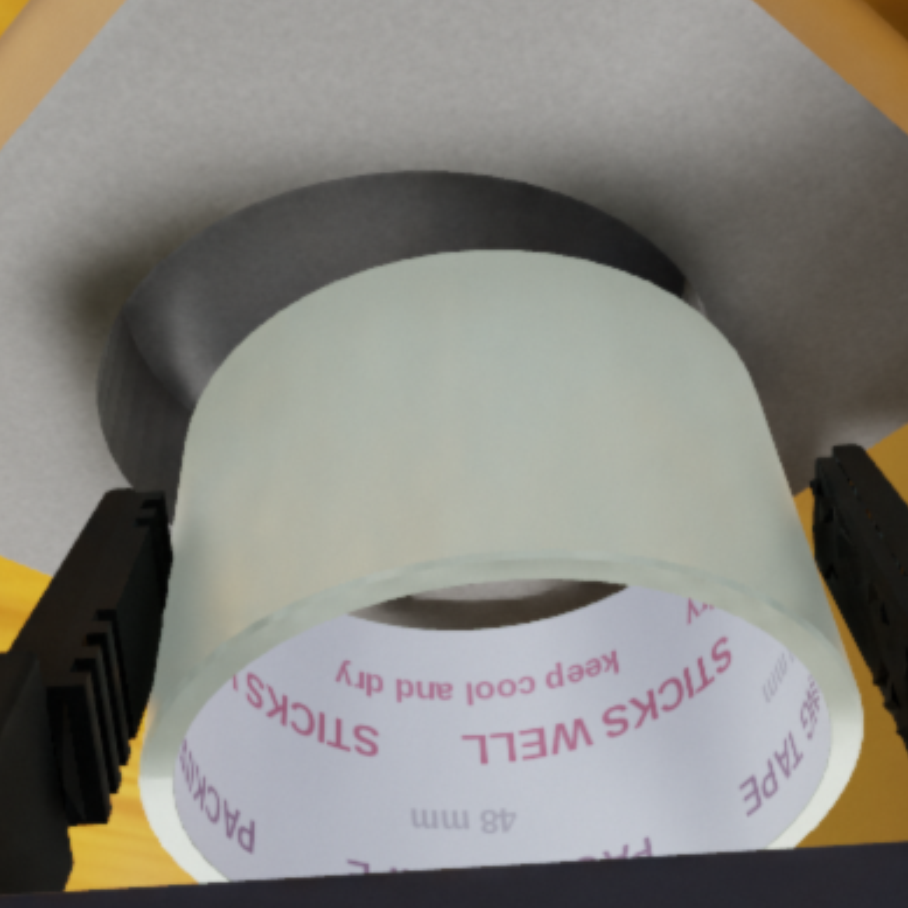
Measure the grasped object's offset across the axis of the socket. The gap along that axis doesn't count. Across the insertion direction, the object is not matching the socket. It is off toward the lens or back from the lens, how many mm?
Back from the lens, 8.6 mm.
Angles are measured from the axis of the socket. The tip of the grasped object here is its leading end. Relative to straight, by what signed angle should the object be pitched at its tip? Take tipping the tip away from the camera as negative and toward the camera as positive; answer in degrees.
+3°
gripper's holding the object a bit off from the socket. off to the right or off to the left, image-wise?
to the right
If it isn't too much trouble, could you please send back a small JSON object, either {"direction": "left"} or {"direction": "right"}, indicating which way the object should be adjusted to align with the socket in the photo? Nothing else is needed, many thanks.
{"direction": "left"}
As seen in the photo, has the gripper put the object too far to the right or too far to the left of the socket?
It has put it too far to the right.
